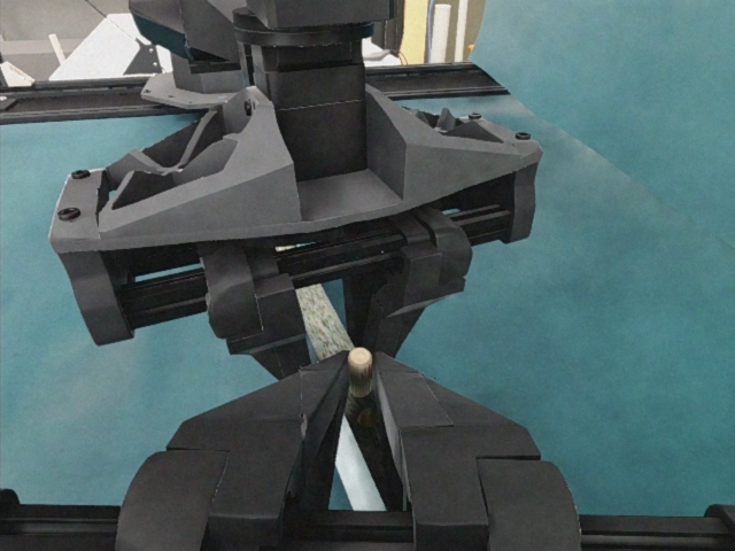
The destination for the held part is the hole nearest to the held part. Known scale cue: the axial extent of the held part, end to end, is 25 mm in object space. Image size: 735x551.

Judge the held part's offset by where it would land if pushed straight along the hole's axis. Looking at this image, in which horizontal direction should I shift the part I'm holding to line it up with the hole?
To the right.
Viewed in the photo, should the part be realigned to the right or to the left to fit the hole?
Right
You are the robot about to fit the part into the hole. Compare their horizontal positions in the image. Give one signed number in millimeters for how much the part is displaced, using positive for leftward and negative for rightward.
+3.1 mm
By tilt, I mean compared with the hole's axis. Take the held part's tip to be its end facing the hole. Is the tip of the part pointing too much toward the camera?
No
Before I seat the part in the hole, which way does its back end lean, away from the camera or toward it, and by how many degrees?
Toward the camera, by 14 degrees.
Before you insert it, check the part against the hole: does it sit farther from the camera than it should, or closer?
Farther
